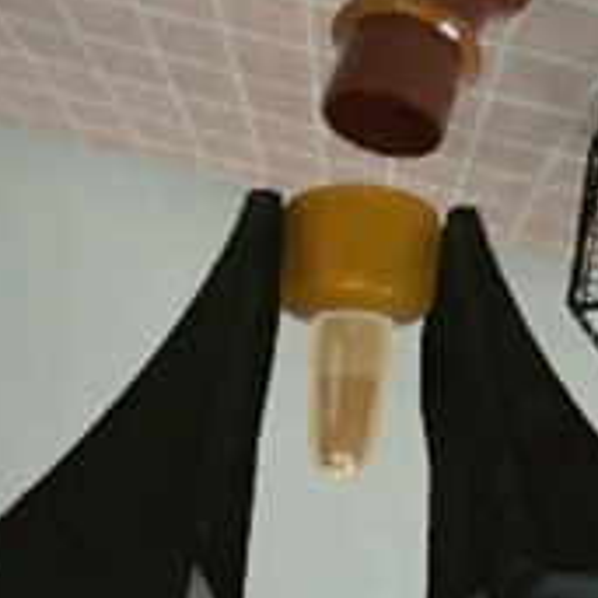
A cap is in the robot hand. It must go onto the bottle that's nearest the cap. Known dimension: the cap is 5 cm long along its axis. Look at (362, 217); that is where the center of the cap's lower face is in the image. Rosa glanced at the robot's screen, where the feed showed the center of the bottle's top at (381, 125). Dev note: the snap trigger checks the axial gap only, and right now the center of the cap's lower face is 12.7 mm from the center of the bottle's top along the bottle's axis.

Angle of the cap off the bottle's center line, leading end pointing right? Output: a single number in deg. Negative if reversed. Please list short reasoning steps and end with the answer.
Leading end at (362, 217)
30 mm back along its center line: (352, 364)
If it were straight, that would be at (319, 360)
The difference has a component of 33.2 px right
At about 5.38 px/mm, that's 33.2 / 5.38 = 6.2 mm
Its tail end leans asin(6.2 / 30) = 12° that way, so its leading end points left
=> -12

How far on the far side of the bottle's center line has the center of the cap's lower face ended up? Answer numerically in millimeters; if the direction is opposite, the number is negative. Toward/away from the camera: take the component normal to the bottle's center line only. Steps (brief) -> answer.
Leading end at (362, 217), bottle at (381, 125)
Gap along the axis ≈ 12.7 mm
Pushed straight on, it lands at (377, 165)
Its miss has a component of 38.7 px away from the camera
Scale that way ≈ 2.42 px/mm
Offset = 38.7 / 2.42 = 16.0 mm
=> 16.0

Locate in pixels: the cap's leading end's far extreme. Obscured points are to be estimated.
(353, 245)

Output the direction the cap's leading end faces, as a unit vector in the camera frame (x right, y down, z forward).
[0.02, -0.91, 0.41]
